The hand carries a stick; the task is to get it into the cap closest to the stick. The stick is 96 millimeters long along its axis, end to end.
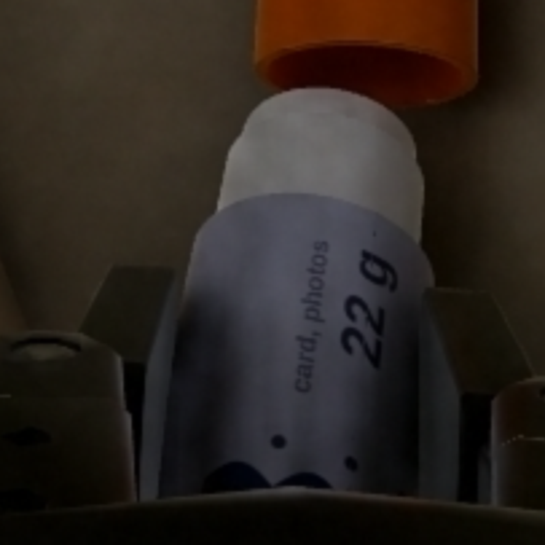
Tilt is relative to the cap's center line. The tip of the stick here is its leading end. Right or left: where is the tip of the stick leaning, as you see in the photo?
right
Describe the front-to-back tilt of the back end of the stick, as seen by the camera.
Leaning toward the camera
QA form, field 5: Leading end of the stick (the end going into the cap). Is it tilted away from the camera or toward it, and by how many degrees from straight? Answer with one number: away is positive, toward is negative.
26.6°
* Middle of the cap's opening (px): (364, 77)
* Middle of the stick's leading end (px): (328, 148)
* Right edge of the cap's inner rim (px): (466, 81)
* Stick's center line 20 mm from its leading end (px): (309, 284)
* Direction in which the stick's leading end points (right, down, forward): [0.21, -0.65, 0.73]
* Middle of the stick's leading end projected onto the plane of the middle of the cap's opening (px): (330, 75)
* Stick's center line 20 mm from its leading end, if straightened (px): (322, 317)
